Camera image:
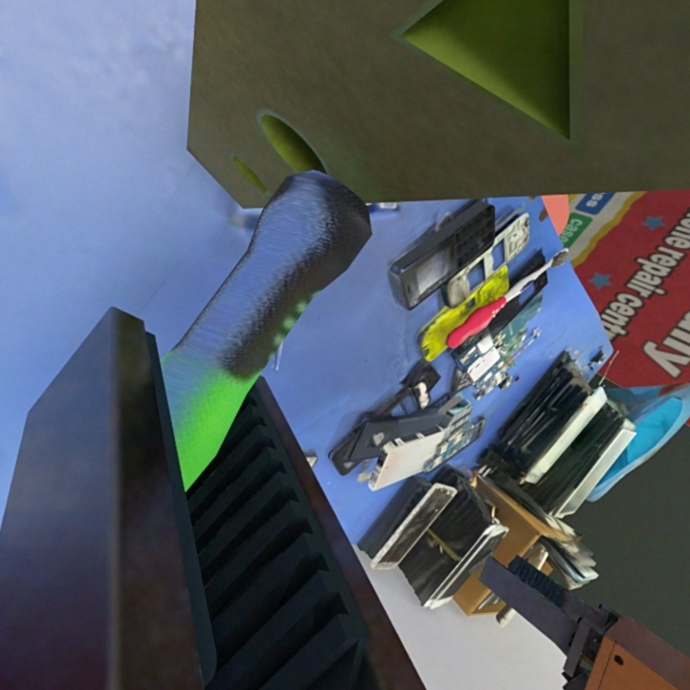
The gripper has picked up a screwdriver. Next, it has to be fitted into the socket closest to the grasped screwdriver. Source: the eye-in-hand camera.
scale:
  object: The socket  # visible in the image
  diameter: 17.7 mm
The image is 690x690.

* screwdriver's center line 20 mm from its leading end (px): [263, 296]
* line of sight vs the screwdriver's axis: 78 degrees
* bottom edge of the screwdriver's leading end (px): [373, 217]
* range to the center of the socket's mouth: 8.1 cm
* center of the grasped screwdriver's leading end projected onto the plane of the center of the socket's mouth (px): [355, 174]
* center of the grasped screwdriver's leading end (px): [338, 191]
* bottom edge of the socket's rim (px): [326, 185]
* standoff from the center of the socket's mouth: 3.8 mm
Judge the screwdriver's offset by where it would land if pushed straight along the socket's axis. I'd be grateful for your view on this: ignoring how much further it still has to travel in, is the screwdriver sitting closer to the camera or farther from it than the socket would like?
closer
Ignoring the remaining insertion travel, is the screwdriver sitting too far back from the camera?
No.
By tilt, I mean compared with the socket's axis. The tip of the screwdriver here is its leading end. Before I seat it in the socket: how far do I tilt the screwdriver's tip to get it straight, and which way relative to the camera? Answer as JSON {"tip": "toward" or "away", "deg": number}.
{"tip": "away", "deg": 4}
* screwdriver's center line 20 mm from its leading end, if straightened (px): [246, 282]
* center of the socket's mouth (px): [293, 151]
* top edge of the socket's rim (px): [261, 117]
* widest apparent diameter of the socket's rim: 94 px
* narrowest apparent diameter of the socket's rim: 28 px
